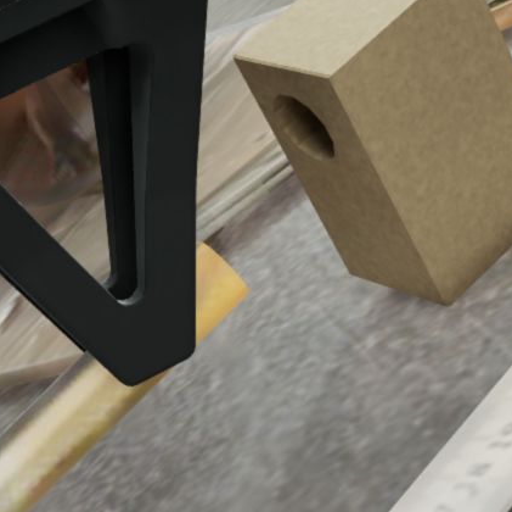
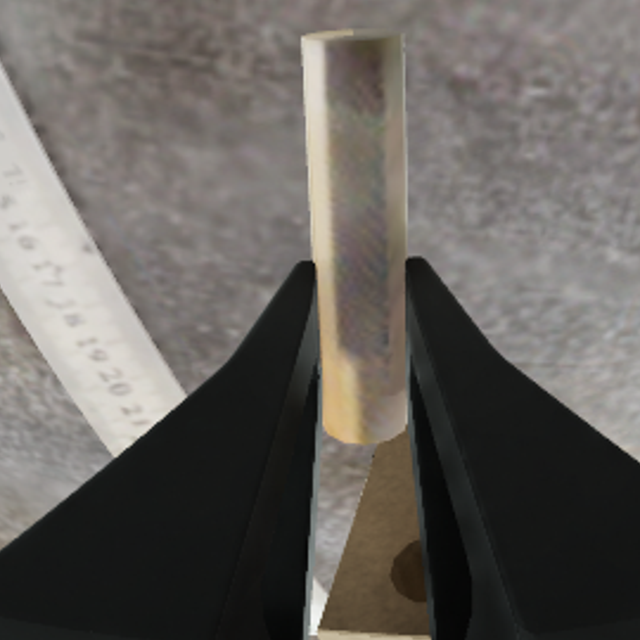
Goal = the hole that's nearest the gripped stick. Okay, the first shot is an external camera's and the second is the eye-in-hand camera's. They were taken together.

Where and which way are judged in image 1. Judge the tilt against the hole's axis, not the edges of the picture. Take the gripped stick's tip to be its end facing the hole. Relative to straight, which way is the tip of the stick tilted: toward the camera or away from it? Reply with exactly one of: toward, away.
toward

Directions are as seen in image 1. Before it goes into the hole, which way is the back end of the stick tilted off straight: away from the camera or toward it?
The back end is tilted 12° away from the camera.

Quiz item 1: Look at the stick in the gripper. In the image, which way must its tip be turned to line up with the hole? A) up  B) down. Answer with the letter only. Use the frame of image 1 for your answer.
B

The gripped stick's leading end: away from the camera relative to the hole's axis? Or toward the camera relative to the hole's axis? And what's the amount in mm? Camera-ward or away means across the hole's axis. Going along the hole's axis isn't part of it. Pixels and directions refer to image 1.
toward, 3.0 mm

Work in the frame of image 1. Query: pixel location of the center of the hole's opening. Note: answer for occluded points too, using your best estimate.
(303, 127)

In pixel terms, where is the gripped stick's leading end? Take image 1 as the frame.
(223, 266)

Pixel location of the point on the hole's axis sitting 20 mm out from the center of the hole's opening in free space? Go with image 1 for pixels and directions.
(231, 192)

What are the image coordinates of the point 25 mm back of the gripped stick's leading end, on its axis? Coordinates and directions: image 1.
(127, 360)

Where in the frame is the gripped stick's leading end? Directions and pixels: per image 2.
(365, 420)

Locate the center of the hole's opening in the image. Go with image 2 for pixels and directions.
(436, 567)

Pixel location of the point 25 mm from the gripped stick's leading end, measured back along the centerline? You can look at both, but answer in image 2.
(360, 283)

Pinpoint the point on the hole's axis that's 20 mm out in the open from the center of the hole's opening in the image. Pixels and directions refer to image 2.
(417, 498)

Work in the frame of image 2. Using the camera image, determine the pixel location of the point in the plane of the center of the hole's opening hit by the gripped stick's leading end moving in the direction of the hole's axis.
(402, 540)

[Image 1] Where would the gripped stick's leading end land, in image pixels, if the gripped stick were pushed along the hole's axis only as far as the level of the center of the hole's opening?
(340, 160)
